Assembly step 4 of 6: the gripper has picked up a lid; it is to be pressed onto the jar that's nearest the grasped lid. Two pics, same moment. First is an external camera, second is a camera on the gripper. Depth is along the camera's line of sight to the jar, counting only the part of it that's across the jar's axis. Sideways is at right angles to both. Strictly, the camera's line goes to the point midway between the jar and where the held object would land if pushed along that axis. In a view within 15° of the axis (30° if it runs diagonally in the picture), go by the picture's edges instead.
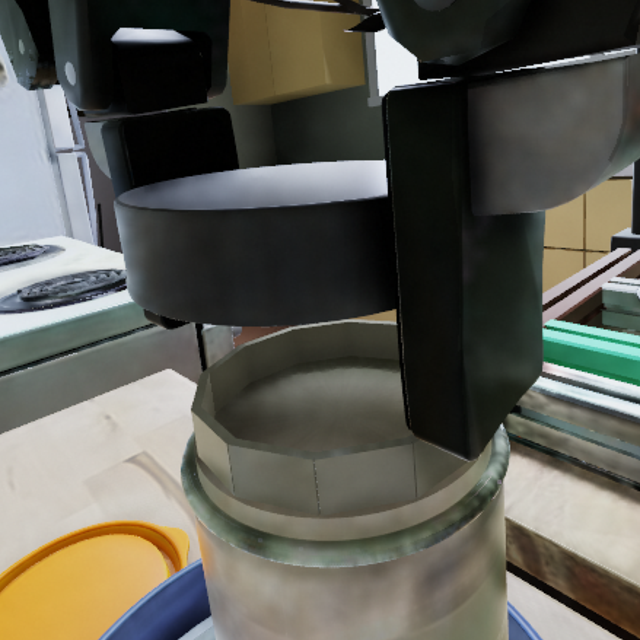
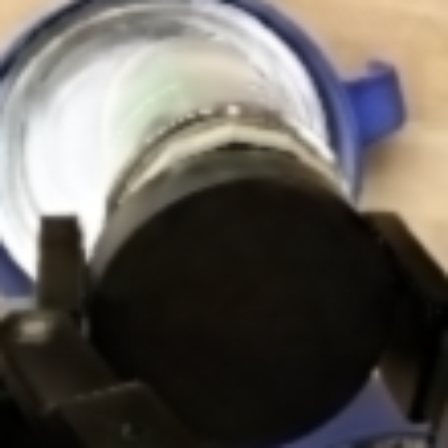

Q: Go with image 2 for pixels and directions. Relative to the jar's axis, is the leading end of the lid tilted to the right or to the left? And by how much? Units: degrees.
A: 2° left

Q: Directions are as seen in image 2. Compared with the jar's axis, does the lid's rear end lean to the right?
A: Yes

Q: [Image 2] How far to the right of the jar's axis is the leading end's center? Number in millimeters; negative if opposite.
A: -4

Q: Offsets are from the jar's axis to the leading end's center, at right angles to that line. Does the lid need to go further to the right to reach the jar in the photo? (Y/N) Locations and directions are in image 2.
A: Y

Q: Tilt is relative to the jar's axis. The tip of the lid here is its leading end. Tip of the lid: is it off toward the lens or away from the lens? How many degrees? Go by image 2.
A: Toward the lens, 2°

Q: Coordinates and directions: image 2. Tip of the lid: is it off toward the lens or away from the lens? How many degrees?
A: Toward the lens, 2°
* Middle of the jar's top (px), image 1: (335, 369)
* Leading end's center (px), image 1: (303, 259)
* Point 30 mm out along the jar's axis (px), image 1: (316, 174)
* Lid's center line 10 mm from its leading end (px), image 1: (298, 194)
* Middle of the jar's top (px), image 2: (238, 249)
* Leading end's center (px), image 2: (231, 293)
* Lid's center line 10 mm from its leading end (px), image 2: (243, 319)
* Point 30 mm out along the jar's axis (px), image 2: (265, 320)
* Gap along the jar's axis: 17 mm
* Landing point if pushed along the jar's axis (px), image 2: (219, 254)
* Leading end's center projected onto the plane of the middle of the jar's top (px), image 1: (315, 366)

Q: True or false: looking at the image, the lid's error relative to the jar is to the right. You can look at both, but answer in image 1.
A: False

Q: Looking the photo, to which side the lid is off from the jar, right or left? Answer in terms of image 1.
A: Left

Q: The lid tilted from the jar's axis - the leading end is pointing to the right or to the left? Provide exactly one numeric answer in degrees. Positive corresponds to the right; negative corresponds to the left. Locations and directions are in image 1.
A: -1
